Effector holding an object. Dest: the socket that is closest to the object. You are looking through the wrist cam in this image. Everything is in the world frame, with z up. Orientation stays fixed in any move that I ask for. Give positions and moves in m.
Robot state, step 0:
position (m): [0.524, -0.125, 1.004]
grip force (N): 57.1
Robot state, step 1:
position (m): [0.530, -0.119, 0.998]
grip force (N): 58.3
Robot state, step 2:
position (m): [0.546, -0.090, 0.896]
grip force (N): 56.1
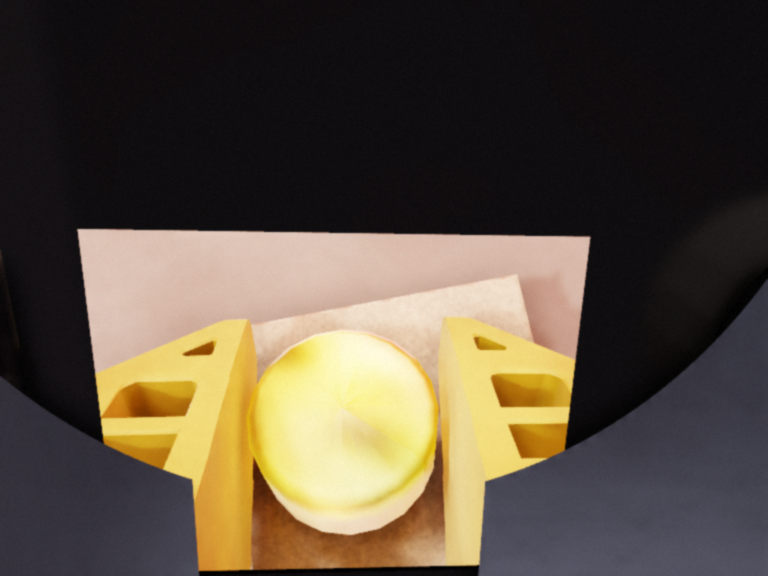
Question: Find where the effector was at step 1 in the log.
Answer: [0.530, -0.119, 0.998]
